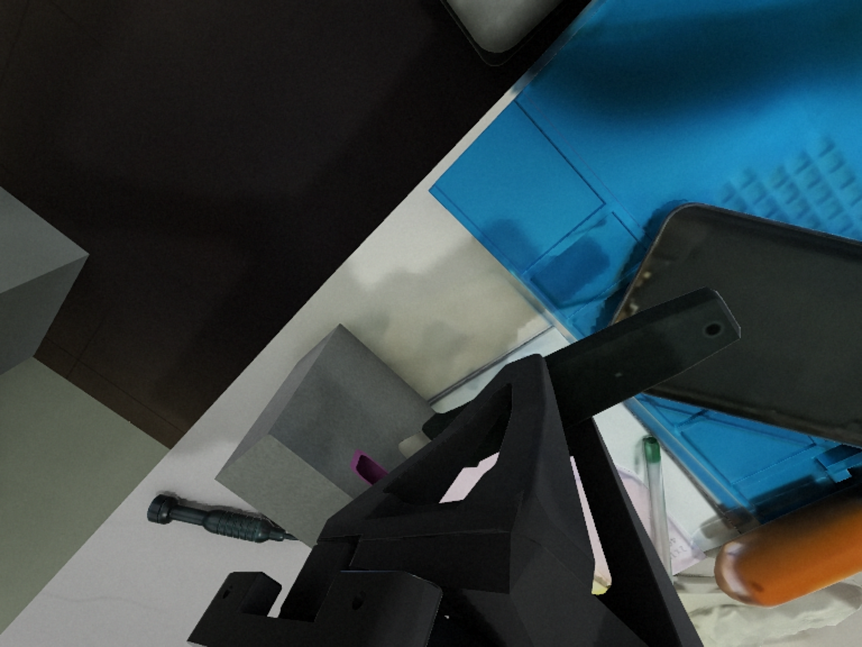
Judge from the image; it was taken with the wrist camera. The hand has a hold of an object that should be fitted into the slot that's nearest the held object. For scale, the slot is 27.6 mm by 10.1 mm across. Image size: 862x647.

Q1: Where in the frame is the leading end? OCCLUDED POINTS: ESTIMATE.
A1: x=411, y=462
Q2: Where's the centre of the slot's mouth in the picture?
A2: x=383, y=481
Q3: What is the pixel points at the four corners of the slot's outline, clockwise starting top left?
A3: x=361, y=452, x=409, y=491, x=405, y=511, x=354, y=470
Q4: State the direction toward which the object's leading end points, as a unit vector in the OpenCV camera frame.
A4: [-0.75, 0.48, 0.44]
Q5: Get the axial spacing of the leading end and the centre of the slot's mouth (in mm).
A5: 15.3
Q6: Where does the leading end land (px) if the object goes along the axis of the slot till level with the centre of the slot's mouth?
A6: x=385, y=478
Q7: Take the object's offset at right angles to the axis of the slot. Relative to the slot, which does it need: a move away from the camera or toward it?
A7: toward
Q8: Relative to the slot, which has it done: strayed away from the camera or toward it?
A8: away
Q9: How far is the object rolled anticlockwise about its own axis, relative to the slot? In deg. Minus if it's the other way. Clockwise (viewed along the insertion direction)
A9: 2
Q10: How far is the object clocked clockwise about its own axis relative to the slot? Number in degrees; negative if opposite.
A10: -2
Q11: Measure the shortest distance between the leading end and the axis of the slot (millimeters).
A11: 2.1
